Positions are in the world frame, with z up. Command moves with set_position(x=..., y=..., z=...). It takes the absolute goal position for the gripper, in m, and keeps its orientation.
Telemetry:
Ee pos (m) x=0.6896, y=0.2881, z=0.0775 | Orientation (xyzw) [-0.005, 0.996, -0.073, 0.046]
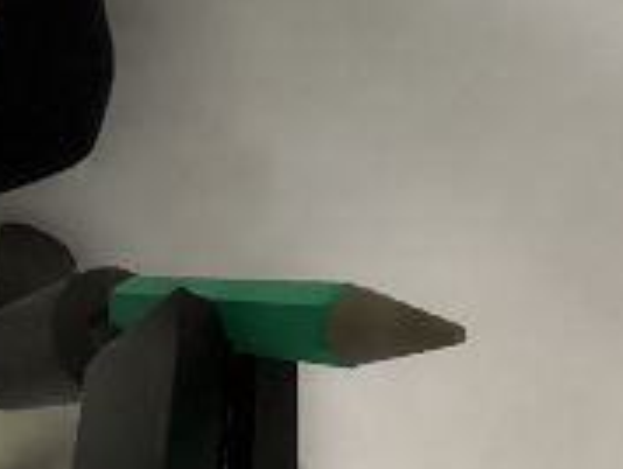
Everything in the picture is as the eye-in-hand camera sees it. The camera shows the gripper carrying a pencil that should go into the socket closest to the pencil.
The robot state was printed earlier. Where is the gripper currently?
x=0.6896, y=0.2881, z=0.0775
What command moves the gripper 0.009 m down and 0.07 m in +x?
set_position(x=0.7596, y=0.2881, z=0.0685)
